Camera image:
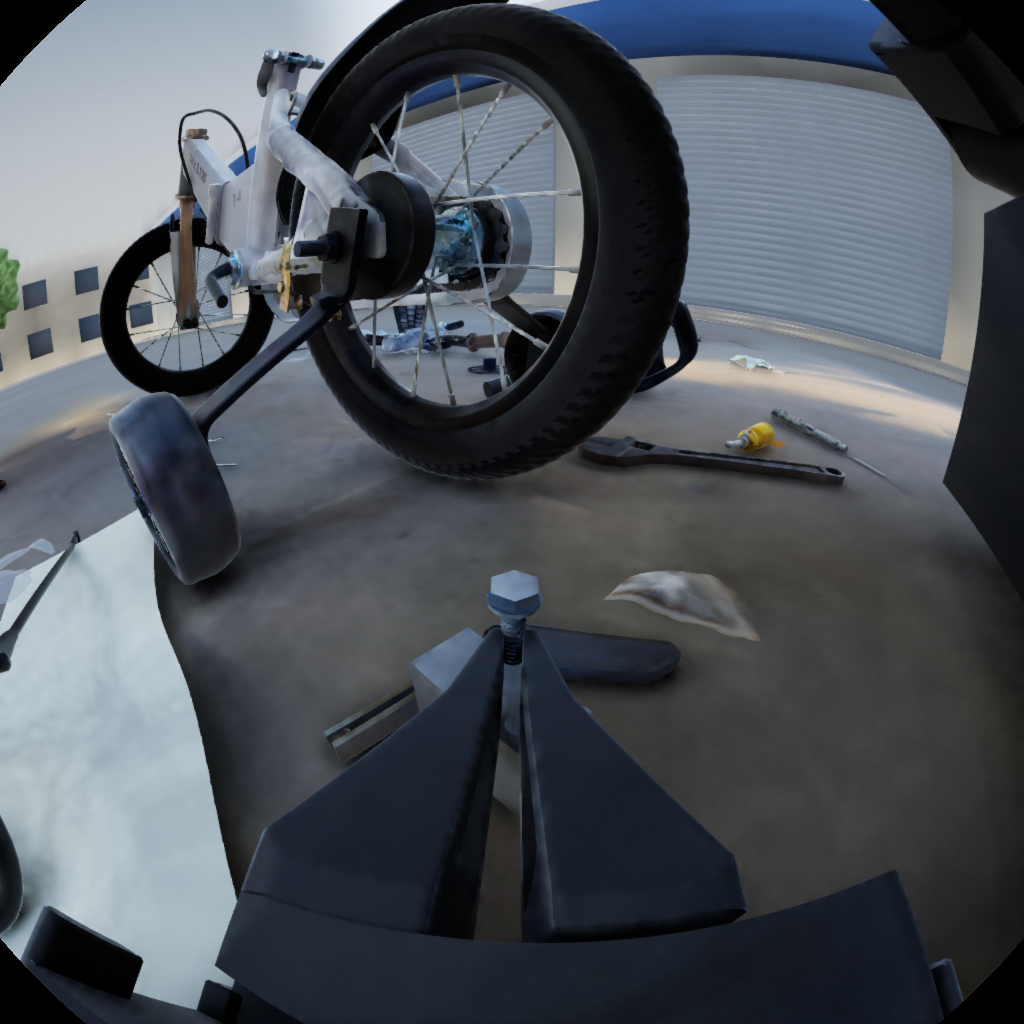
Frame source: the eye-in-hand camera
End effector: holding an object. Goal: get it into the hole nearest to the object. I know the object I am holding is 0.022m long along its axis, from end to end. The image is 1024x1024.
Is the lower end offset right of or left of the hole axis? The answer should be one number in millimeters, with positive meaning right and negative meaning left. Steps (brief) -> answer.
Lower end at (512, 657), hole at (518, 724)
Gap along the axis ≈ 16.6 mm
Pushed straight in, it lands at (512, 700)
Its miss has a component of 6.1 px left
Scale that way ≈ 3.89 px/mm
Offset = 6.1 / 3.89 = 1.6 mm
=> -1.6
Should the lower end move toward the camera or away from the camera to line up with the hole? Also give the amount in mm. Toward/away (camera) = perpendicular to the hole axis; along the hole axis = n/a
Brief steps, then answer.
Lower end at (512, 657), hole at (518, 724)
Gap along the axis ≈ 16.6 mm
Pushed straight in, it lands at (512, 700)
Its miss has a component of 24.2 px away from the camera
Scale that way ≈ 2.99 px/mm
Offset = 24.2 / 2.99 = 8.1 mm
=> 8.1 mm toward
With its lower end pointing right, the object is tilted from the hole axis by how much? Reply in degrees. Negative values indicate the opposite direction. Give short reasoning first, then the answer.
Lower end at (512, 657)
20 mm back along its center line: (514, 591)
If it were straight, that would be at (513, 591)
The difference has a component of 1.3 px right
At about 4.67 px/mm, that's 1.3 / 4.67 = 0.3 mm
Its top leans asin(0.3 / 20) = 1° that way, so its lower end points left
=> -1
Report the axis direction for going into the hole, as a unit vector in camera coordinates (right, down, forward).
[0.00, 0.89, 0.46]
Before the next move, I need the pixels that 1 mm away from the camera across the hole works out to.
3.1
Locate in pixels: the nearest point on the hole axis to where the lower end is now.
(519, 682)
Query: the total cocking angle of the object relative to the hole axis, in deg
1
